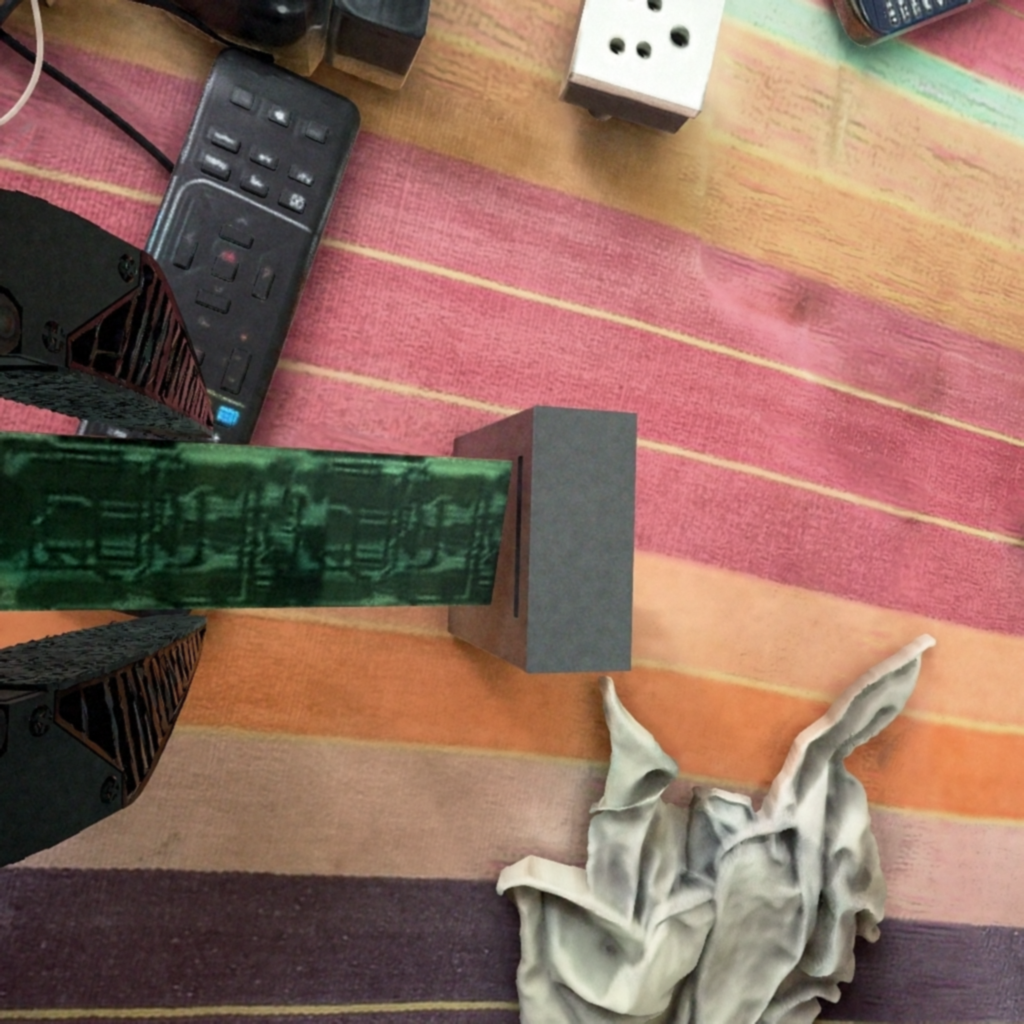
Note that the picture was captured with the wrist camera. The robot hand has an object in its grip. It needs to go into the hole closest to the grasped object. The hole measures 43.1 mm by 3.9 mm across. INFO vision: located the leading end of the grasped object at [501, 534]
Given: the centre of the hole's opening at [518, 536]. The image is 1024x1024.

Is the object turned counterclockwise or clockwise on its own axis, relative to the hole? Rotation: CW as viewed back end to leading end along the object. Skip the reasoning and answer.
Clockwise

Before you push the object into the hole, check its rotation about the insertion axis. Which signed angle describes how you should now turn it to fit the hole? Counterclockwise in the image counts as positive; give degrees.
+18.8°

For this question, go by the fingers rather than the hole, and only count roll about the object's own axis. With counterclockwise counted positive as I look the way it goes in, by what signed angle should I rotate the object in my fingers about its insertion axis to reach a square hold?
18.3°

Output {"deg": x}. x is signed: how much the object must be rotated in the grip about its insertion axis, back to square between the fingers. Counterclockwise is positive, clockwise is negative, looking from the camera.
{"deg": 18.3}

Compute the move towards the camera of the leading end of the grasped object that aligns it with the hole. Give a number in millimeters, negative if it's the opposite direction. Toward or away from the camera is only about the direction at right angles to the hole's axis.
0

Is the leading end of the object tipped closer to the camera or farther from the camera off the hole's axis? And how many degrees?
Farther, 4.5 degrees

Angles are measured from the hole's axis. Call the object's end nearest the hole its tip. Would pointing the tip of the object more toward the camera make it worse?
No

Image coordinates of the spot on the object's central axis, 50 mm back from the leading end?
[309, 530]

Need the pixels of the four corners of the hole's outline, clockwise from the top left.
[518, 456], [522, 455], [518, 618], [513, 616]

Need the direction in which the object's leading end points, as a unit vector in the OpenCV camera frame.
[0.92, 0.03, 0.38]

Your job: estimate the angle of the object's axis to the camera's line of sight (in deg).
68.2 degrees

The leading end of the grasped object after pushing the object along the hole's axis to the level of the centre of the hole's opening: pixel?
[518, 534]

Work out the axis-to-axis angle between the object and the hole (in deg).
4.5 degrees
